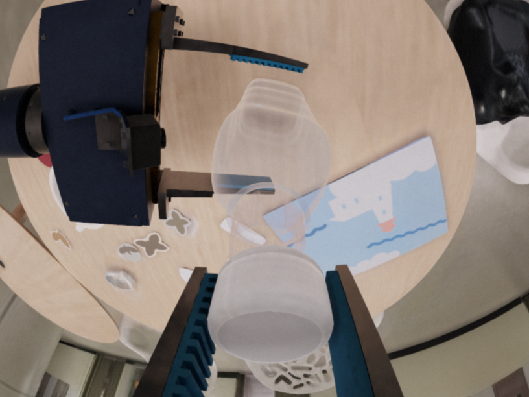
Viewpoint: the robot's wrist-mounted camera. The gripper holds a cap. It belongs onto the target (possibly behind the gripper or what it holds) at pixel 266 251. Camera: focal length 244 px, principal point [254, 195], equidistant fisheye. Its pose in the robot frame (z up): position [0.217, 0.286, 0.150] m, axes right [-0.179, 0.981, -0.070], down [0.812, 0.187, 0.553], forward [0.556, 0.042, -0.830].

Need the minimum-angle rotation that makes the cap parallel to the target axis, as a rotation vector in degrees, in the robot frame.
[-1, 8, 0]

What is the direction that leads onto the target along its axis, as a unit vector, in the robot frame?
[0.00, 0.00, -1.00]

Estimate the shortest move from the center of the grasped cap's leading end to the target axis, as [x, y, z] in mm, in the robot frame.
[-1.2, -2.2, 0.0]

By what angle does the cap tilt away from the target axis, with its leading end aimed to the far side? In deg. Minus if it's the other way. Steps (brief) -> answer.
If it were straight, the cap would be seen about 54° from end-on
It's seen about 46° from end-on
Its tail end leans 54 - 46 = 8° to the near side, so its leading end points to the far side
=> +8

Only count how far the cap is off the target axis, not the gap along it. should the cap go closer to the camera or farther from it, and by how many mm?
closer to the camera, 1.6 mm

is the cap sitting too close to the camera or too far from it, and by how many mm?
too far from the camera, 1.6 mm

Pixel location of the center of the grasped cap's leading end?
[271, 281]

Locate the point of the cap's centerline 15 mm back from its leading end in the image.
[270, 320]

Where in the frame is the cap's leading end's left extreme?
[221, 279]

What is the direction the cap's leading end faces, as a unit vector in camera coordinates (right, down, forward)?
[0.06, -0.43, 0.90]

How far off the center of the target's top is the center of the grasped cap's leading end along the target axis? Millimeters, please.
11.7 mm

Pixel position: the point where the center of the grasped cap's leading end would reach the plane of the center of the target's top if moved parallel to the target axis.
[271, 254]

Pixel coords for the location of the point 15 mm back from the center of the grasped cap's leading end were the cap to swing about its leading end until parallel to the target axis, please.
[269, 324]
